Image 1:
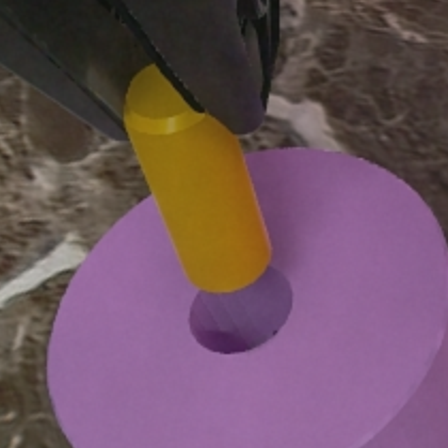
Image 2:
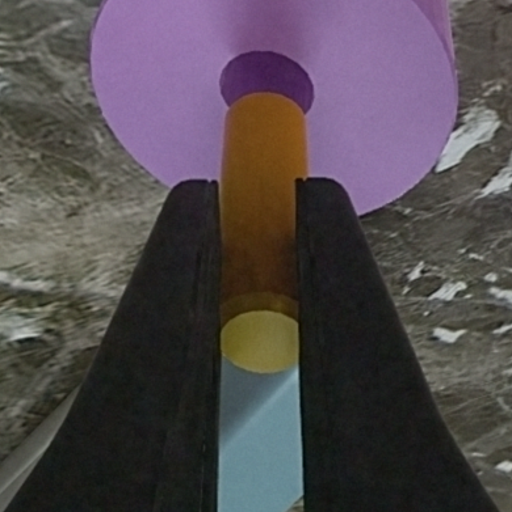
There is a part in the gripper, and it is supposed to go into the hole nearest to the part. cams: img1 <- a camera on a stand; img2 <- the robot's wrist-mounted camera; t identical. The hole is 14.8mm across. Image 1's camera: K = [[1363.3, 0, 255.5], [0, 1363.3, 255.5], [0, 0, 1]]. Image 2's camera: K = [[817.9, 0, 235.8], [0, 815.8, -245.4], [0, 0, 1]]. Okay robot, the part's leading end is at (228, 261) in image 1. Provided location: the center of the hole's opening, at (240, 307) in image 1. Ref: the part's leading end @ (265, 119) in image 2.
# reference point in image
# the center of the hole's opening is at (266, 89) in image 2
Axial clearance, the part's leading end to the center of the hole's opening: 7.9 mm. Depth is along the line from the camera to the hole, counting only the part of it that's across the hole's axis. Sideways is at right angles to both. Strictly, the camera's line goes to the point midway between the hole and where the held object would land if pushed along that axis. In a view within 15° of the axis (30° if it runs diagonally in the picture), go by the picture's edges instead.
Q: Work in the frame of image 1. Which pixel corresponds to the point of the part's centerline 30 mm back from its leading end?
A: (171, 100)

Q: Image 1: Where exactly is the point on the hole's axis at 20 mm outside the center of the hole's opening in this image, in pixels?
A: (187, 215)

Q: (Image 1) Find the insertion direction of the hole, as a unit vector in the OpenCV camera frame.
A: [0.32, 0.60, 0.73]

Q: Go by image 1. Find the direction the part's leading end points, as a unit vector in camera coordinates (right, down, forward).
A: [0.20, 0.61, 0.76]

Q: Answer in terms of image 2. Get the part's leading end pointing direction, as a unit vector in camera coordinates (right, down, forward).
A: [0.04, -0.33, 0.94]

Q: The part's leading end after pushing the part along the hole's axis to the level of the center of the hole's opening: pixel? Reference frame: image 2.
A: (271, 80)

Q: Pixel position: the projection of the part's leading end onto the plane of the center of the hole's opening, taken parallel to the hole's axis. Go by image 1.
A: (248, 296)

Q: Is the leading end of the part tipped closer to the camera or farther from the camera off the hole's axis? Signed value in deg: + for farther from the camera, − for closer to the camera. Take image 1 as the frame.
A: 3

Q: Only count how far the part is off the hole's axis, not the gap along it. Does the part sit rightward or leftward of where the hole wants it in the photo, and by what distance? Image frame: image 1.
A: Rightward, 1.7 mm

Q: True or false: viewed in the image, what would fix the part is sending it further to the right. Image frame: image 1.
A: False

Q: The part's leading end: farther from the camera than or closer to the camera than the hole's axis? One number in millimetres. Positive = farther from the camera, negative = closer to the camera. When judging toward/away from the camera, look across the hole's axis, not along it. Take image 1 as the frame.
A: 1.1

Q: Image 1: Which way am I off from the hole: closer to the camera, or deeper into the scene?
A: Deeper into the scene.

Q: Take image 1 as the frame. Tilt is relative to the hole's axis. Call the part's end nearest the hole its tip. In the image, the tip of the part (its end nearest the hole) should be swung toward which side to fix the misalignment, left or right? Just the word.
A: right

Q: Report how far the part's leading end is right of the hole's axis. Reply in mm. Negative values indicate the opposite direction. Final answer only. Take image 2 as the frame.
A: 0.6
